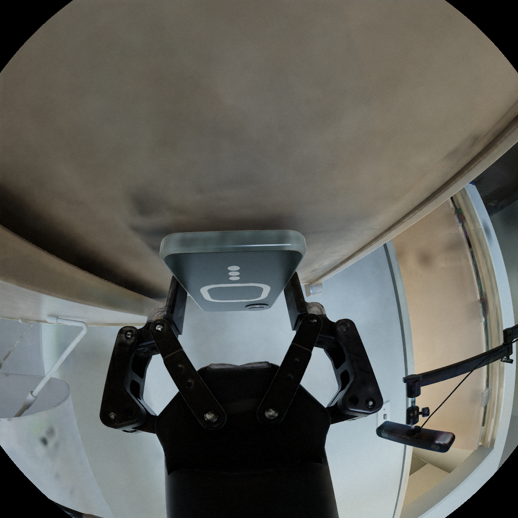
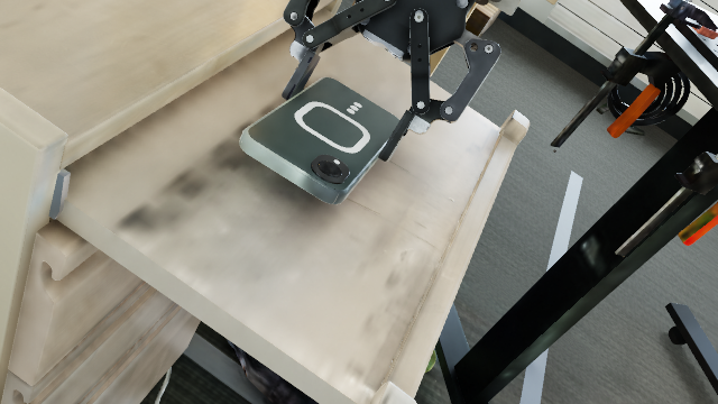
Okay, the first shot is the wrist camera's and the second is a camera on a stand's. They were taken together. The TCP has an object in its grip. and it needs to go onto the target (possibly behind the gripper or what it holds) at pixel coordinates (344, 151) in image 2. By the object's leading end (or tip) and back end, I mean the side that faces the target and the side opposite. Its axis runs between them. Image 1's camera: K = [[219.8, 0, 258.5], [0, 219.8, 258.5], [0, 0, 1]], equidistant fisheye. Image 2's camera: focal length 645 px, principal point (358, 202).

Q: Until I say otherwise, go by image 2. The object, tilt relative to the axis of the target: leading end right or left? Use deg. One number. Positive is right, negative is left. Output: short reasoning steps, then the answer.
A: Leading end at (327, 138)
10 mm back along its center line: (333, 126)
If it were straight, that would be at (333, 127)
The difference has a component of 0.6 px left
At about 1.47 px/mm, that's 0.6 / 1.47 = 0.4 mm
Its back end leans asin(0.4 / 10) = 2° that way, so its leading end points right
Answer: 2

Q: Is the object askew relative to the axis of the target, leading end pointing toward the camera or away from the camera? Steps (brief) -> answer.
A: Leading end at (327, 138)
10 mm back along its center line: (333, 126)
If it were straight, that would be at (333, 127)
The difference has a component of 1.0 px away from the camera
At about 0.81 px/mm, that's 1.0 / 0.81 = 1.2 mm
Its back end leans asin(1.2 / 10) = 7° that way, so its leading end points toward the camera
Answer: Toward

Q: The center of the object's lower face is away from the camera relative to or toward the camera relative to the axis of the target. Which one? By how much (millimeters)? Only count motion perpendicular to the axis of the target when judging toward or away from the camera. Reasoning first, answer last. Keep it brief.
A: Image 2: leading end at (327, 138), target at (344, 151)
Image 1: leading end at (235, 280), target at (250, 250)
Let g be the gap along the axis, d the offset away from image 2's camera, and s the offset to the right in image 2
s ≈ -15.2 mm
In image 2 it looks 1.5 mm out along the axis: 0.82 g + 0.57 d + 0.01 s = 1.5
In image 1 it looks 20.7 mm out along the axis: 0.94 g - 0.33 d - 0.01 s = 20.7
Solving: g = 15.2 mm, d = -19.0 mm
Answer: Toward, 19.0 mm

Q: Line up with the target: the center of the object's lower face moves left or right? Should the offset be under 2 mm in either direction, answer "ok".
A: Right
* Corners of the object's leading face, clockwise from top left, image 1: (156, 232), (308, 228), (270, 300), (202, 302)
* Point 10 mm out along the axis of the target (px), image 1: (252, 264)
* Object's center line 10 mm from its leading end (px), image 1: (235, 292)
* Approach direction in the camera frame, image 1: [-0.12, -0.95, 0.29]
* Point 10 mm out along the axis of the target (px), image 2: (350, 141)
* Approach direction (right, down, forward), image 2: [-0.44, 0.66, 0.61]
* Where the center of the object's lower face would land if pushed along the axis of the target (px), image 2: (318, 154)
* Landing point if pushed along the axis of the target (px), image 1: (233, 261)

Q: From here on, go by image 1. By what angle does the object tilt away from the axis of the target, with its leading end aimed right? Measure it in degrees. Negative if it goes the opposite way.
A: 3

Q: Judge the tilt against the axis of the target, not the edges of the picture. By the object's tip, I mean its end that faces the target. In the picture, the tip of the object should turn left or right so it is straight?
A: left
